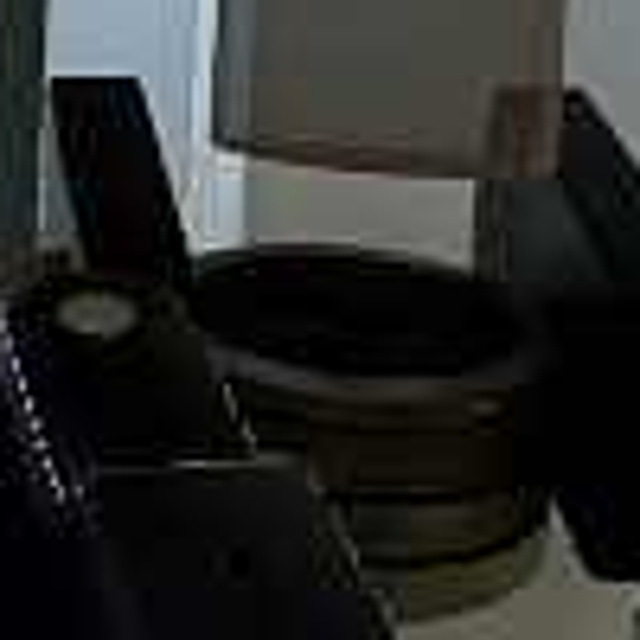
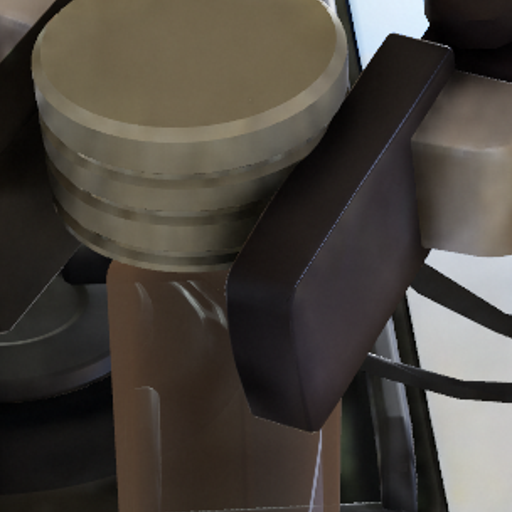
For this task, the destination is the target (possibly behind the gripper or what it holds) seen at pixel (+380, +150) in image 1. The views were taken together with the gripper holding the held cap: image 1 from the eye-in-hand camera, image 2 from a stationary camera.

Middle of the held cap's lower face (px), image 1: [349, 311]
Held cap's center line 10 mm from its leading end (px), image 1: [340, 439]
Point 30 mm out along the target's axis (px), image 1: [358, 560]
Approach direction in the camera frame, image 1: [0.05, -1.00, -0.01]
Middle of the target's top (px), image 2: [225, 275]
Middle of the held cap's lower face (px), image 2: [203, 179]
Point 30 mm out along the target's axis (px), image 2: [219, 17]
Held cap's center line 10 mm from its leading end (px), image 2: [195, 99]
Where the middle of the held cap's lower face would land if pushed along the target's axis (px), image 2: [206, 280]
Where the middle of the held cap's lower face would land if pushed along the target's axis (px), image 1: [358, 146]
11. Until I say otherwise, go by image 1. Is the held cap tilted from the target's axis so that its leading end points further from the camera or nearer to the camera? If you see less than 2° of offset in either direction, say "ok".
Nearer
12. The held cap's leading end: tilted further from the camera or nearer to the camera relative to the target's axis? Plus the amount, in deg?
8.7° nearer
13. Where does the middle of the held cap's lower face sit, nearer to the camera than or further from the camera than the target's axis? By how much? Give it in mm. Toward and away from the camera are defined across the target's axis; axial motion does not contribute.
1.6 mm further
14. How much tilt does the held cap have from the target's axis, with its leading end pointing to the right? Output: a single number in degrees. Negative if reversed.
0.9
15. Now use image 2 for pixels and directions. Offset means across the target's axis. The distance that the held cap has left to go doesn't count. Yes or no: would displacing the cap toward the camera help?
No
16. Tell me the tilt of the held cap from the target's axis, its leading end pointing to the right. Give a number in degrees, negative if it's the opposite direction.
3.5
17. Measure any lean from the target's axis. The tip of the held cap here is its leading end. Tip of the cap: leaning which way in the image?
Right
